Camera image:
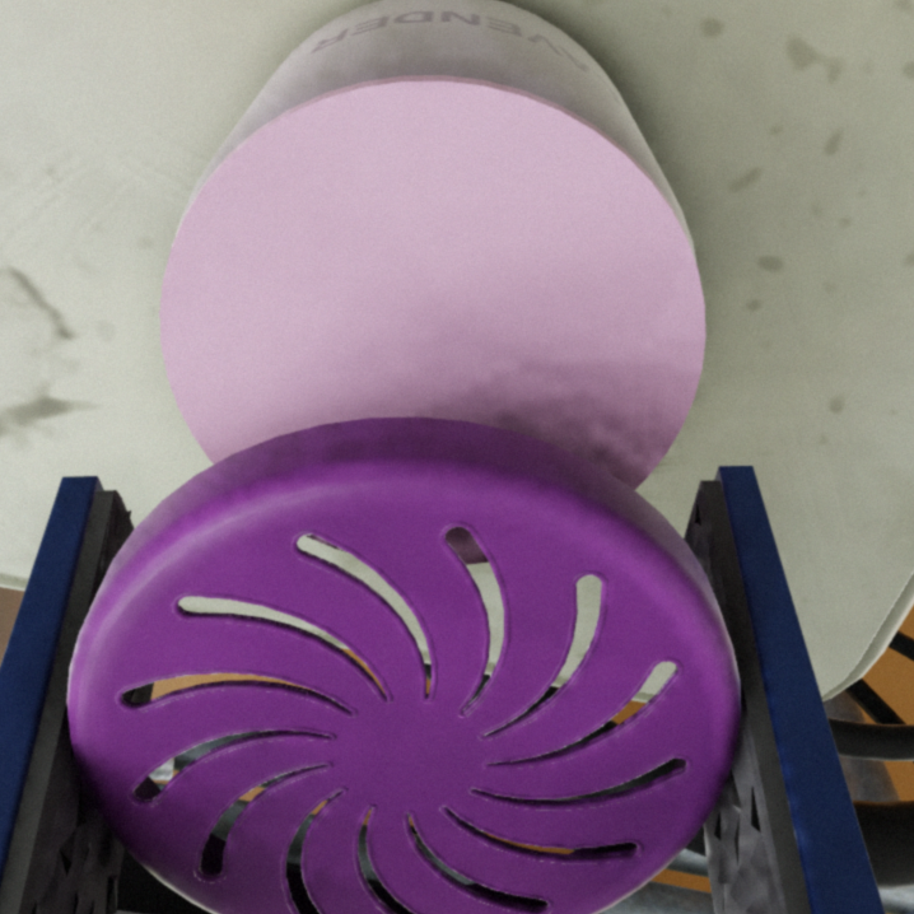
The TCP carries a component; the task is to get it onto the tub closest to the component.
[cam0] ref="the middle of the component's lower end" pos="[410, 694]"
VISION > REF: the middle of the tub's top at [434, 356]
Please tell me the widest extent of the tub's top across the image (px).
548 px

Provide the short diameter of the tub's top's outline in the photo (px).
483 px

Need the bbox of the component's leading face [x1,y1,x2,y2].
[85, 418, 726, 899]

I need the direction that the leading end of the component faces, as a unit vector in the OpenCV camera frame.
[-0.03, -0.50, 0.86]

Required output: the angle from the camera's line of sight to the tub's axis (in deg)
29 degrees

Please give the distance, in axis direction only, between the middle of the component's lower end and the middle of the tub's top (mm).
23.9 mm

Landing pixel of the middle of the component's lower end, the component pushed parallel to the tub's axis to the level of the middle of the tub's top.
[419, 542]

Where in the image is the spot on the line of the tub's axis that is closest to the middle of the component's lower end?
[426, 490]

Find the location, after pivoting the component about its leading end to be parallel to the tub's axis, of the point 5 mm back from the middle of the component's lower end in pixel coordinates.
[407, 733]

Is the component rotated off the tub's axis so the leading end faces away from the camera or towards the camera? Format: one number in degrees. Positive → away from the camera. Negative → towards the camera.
+3

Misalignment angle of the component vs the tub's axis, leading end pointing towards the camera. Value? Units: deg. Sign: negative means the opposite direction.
-3

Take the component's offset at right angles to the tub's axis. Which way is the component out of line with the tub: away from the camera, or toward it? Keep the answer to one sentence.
It is out of line away from the camera.

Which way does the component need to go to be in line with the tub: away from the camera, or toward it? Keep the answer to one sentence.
It needs to go toward the camera.

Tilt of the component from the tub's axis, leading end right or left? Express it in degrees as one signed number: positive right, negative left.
-1
